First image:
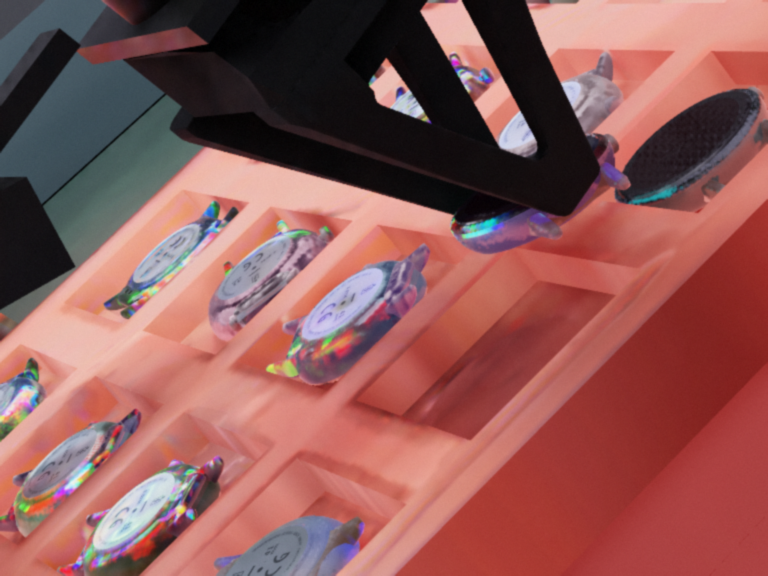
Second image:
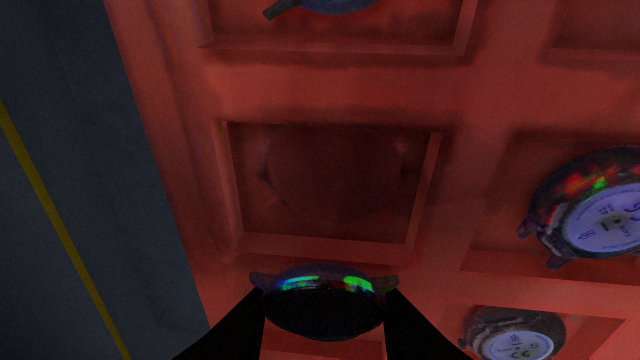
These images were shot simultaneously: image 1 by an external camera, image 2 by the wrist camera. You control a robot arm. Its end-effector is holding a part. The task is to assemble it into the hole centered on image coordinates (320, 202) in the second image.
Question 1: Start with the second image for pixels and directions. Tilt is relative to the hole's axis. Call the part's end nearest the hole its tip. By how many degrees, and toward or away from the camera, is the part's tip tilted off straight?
9 degrees, toward the camera.

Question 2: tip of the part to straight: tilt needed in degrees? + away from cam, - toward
+9°

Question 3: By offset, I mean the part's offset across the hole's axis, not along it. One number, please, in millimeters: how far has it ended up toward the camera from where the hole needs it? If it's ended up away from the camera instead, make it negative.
-30 mm

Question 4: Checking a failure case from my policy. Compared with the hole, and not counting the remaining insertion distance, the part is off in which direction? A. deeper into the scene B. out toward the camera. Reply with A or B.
A

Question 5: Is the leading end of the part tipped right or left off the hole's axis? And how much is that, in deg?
left, 4°

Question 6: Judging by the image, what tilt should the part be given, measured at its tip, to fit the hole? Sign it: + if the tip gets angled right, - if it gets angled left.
4°

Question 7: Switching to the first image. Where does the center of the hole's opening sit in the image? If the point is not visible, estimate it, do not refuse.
(493, 338)

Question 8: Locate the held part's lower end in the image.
(548, 216)

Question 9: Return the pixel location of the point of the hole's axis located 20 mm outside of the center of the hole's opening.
(442, 276)

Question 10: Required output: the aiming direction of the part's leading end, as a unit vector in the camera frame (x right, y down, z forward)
[0.51, 0.83, 0.23]

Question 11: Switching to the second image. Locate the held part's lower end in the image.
(324, 286)

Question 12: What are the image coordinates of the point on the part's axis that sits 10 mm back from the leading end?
(323, 314)

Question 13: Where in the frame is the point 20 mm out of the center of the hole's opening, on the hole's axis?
(312, 244)

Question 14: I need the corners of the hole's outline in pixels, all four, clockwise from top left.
(207, 118), (443, 131), (409, 267), (234, 251)

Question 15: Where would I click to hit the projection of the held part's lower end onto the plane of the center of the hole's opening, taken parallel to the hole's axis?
(327, 263)

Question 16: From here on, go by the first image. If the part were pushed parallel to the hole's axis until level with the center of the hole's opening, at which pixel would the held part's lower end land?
(574, 249)
